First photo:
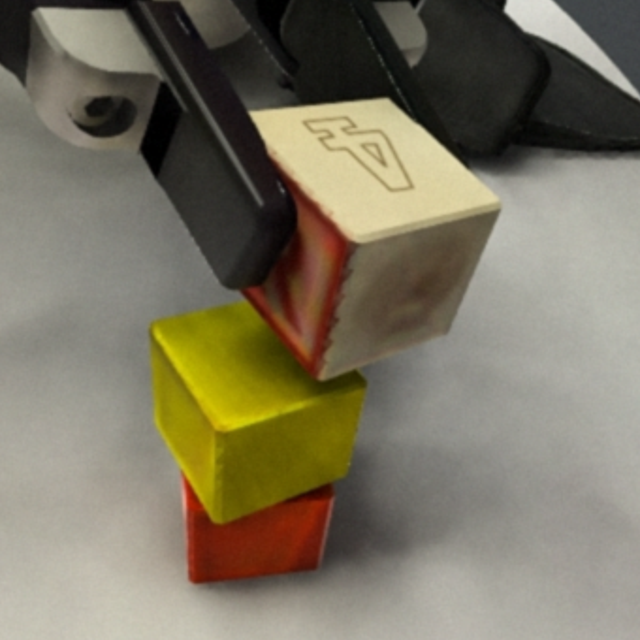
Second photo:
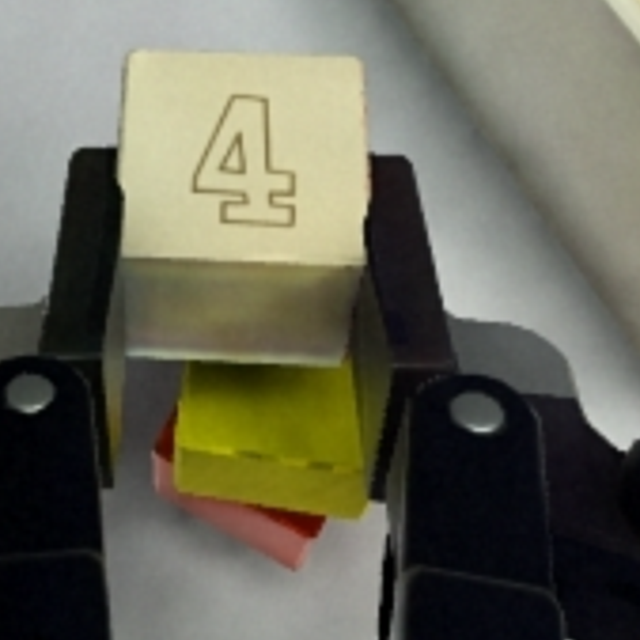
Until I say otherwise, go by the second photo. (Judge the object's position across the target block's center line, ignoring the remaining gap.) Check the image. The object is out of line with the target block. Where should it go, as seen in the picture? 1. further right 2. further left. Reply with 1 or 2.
1

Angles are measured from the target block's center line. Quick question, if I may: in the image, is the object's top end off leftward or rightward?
It is off 2° leftward.

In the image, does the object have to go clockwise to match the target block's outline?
Yes.

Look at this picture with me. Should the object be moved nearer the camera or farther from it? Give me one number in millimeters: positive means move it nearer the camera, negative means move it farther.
+6.3 mm

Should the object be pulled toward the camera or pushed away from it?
pulled

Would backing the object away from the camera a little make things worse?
Yes

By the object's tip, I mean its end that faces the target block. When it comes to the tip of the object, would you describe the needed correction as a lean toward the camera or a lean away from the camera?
Away

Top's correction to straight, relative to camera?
5° toward the camera.

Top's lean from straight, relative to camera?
5° away from the camera.
